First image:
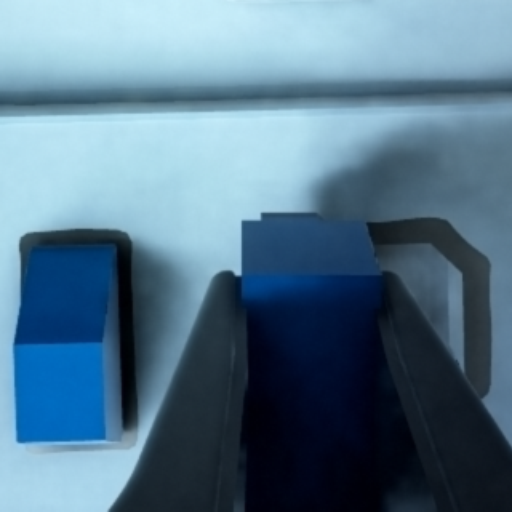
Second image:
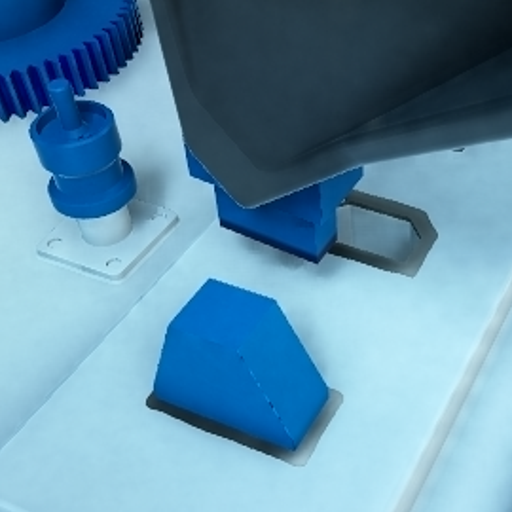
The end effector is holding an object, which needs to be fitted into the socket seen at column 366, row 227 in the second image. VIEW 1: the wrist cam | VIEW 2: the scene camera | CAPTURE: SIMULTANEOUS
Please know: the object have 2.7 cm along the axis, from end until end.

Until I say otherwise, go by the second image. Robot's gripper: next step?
Swing the object's tail end 3° left and 3° away from the camera, pivoting on its leading end. Shift the object 12.9 mm right and 7.7 mm away from the camera. Then push it straight in.
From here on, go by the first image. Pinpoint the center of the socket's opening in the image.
(419, 327)
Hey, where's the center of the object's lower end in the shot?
(298, 290)
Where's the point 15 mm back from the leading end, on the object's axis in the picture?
(304, 344)
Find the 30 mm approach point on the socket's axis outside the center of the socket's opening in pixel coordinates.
(464, 425)
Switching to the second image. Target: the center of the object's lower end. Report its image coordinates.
(281, 228)
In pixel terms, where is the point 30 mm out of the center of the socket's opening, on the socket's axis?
(355, 69)
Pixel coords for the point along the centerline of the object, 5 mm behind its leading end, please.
(279, 203)
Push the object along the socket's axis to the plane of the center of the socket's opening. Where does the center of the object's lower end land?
(288, 269)
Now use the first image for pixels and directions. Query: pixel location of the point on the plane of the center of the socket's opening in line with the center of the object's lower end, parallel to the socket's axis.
(294, 270)
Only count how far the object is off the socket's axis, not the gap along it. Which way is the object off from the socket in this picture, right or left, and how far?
Left, 10.8 mm
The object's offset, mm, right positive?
-10.8 mm
